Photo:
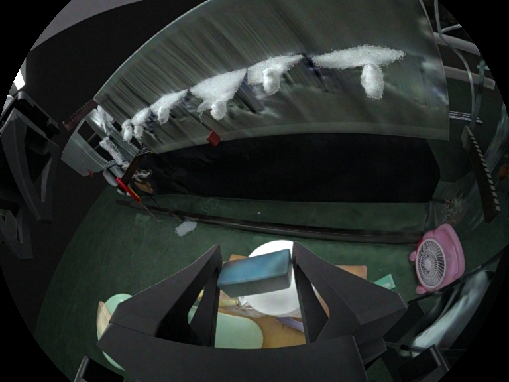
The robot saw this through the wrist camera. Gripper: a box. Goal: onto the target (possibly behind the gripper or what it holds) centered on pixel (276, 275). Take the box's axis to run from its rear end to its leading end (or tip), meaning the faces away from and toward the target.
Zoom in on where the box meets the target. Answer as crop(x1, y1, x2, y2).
crop(180, 190, 370, 380)
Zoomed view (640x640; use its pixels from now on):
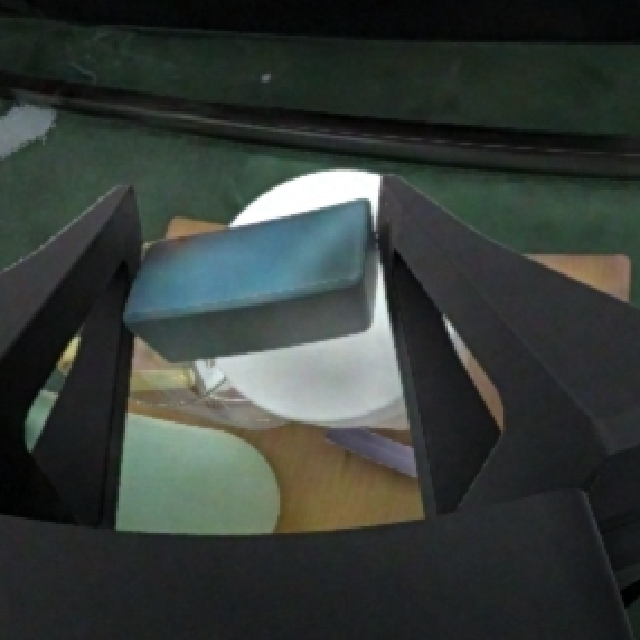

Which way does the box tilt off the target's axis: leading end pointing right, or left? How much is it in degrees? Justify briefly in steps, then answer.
Leading end at (275, 314)
20 mm back along its center line: (252, 275)
If it were straight, that would be at (240, 289)
The difference has a component of 11.8 px right
At about 5.38 px/mm, that's 11.8 / 5.38 = 2.2 mm
Its rear end leans asin(2.2 / 20) = 6° that way, so its leading end points left
So: 6° left

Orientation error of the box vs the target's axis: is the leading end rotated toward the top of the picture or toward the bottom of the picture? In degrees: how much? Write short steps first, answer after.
Leading end at (275, 314)
20 mm back along its center line: (252, 275)
If it were straight, that would be at (240, 289)
The difference has a component of 12.9 px toward the top of the picture
At about 5.24 px/mm, that's 12.9 / 5.24 = 2.5 mm
Its rear end leans asin(2.5 / 20) = 7° that way, so its leading end points toward the bottom of the picture
So: 7° down

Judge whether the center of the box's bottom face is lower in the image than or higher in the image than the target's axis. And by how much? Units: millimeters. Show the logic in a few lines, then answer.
Leading end at (275, 314), target at (325, 289)
Gap along the axis ≈ 33.3 mm
Pushed straight on, it lands at (315, 342)
Its miss has a component of 51.3 px toward the bottom of the picture
Scale that way ≈ 3.68 px/mm
Offset = 51.3 / 3.68 = 13.9 mm
So: 13.9 mm lower

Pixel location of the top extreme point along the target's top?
(318, 170)

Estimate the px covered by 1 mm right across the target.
3.8

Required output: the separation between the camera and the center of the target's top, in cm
16.4 cm

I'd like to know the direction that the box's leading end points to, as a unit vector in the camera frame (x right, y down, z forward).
[0.23, 0.75, 0.62]
